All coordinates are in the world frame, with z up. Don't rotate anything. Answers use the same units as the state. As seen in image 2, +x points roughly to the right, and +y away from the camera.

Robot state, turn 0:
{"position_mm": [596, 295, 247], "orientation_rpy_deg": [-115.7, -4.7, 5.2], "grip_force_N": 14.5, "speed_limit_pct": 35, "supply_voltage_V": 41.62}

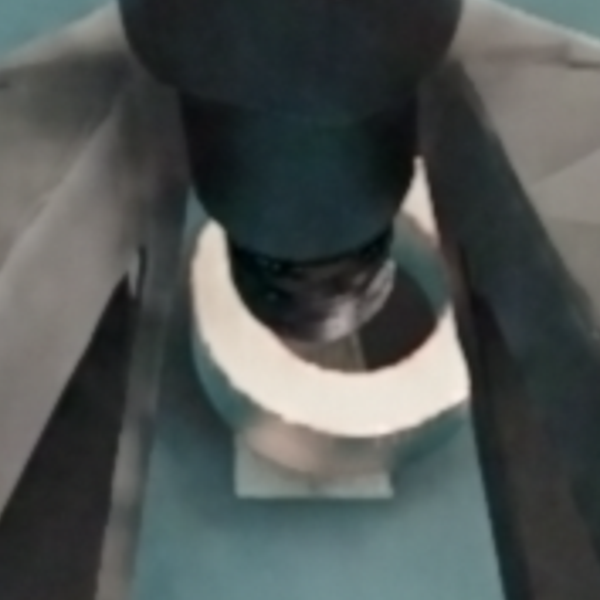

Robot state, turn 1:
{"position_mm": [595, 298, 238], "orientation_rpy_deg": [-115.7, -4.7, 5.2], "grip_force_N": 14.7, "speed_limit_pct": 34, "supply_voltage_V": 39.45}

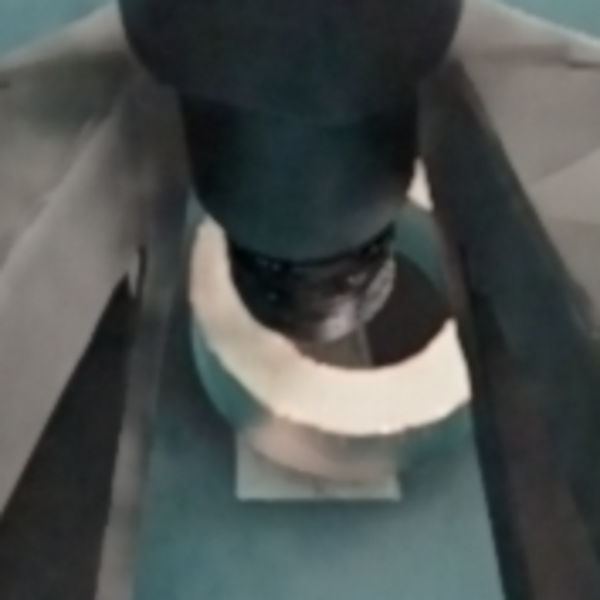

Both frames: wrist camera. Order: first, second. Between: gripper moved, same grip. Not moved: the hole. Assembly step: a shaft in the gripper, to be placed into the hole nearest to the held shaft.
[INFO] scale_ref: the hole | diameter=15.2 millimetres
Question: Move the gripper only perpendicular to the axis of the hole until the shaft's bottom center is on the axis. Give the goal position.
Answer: [598, 302, 238]

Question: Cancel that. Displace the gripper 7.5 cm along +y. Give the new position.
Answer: [595, 373, 238]
